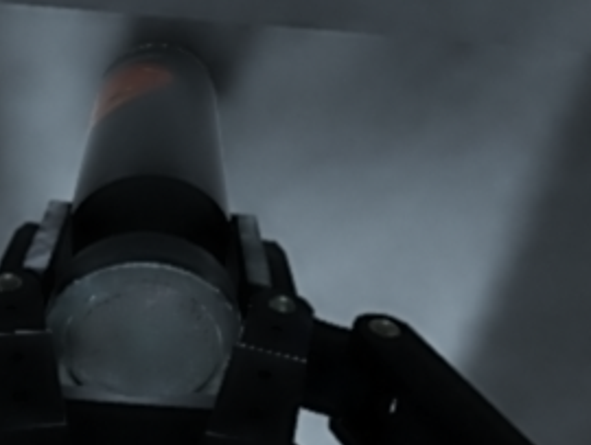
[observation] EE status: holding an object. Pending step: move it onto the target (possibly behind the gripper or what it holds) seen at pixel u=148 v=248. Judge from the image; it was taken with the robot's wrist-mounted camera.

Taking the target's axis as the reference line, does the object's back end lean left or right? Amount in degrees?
0°

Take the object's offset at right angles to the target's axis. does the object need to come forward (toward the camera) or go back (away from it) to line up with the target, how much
forward, 2.1 mm

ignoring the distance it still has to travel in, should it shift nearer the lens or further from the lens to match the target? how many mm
nearer the lens, 2.1 mm

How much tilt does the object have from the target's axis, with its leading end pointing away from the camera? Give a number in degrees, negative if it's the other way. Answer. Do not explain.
4

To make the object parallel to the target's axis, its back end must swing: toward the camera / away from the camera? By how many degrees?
away, 4°

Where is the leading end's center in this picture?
(143, 313)

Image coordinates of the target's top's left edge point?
(63, 245)

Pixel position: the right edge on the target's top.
(233, 252)

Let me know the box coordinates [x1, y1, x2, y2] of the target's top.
[64, 173, 233, 314]

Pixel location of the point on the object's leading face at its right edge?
(238, 317)

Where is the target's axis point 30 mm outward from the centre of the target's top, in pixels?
(145, 330)

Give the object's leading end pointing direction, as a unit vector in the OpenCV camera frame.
[0.01, -0.52, 0.85]

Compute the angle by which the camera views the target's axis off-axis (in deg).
34°

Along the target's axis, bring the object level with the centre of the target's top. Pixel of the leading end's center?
(146, 256)

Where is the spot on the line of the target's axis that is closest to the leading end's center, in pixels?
(146, 306)
